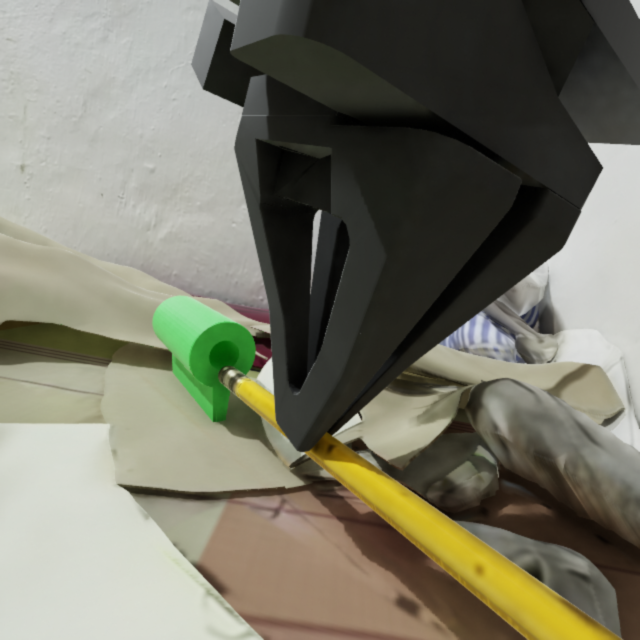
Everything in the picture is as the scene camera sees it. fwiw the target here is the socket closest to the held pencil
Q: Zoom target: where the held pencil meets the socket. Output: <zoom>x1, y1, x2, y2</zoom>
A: <zoom>180, 340, 280, 440</zoom>
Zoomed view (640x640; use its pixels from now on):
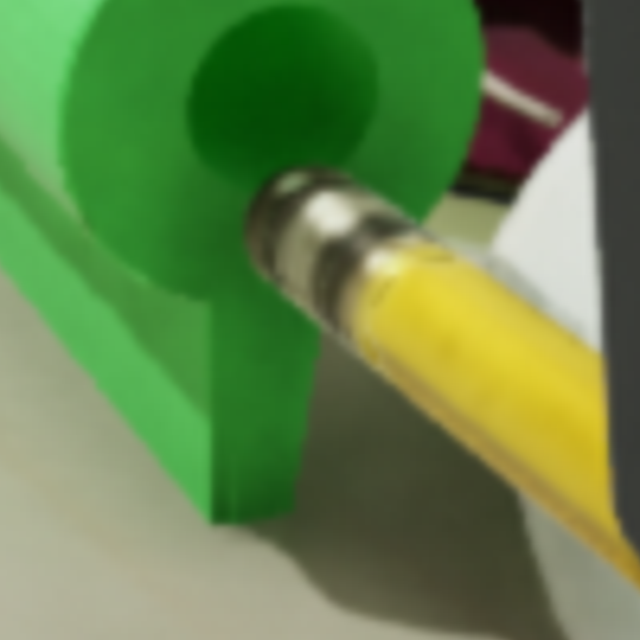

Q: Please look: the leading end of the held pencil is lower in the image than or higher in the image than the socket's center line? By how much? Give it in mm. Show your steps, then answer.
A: Leading end at (297, 219), socket at (285, 99)
Gap along the axis ≈ 2.7 mm
Pushed straight in, it lands at (281, 205)
Its miss has a component of 103.3 px down in the image
Scale that way ≈ 14.84 px/mm
Offset = 103.3 / 14.84 = 7.0 mm
So: lower, 7.0 mm

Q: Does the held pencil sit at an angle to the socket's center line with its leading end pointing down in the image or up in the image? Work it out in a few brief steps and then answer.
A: Leading end at (297, 219)
30 mm back along its center line: (520, 389)
If it were straight, that would be at (513, 406)
The difference has a component of 14.8 px up in the image
At about 17.24 px/mm, that's 14.8 / 17.24 = 0.9 mm
Its rear end leans asin(0.9 / 30) = 2° that way, so its leading end points down in the image
So: down
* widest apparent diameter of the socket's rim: 205 px
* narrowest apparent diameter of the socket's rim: 177 px
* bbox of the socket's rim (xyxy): [186, 4, 378, 194]
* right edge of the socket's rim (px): (378, 80)
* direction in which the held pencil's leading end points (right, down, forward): [-0.59, -0.18, 0.79]
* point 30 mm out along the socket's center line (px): (496, 263)
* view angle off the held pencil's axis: 29°
